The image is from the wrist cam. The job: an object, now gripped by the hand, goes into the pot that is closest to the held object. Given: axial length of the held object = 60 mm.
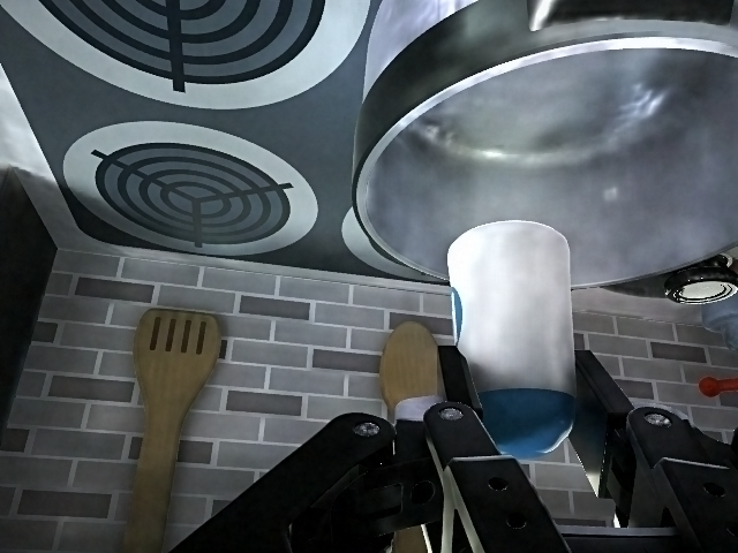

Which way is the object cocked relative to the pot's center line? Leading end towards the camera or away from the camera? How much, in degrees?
0°

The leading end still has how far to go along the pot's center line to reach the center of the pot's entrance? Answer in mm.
7 mm

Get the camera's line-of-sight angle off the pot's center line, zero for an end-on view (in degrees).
60°

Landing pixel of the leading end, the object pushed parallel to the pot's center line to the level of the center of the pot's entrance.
(504, 224)

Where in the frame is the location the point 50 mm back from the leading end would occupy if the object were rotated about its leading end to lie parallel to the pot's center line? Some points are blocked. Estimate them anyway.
(517, 417)

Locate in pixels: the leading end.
(506, 245)

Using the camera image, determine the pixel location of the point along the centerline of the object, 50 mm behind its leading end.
(519, 417)

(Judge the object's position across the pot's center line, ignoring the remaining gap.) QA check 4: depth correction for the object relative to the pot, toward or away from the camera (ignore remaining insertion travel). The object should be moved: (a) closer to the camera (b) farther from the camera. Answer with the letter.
a

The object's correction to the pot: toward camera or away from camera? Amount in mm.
Toward camera, 6 mm.

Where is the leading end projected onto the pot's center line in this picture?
(574, 229)

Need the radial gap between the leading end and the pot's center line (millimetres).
20 mm
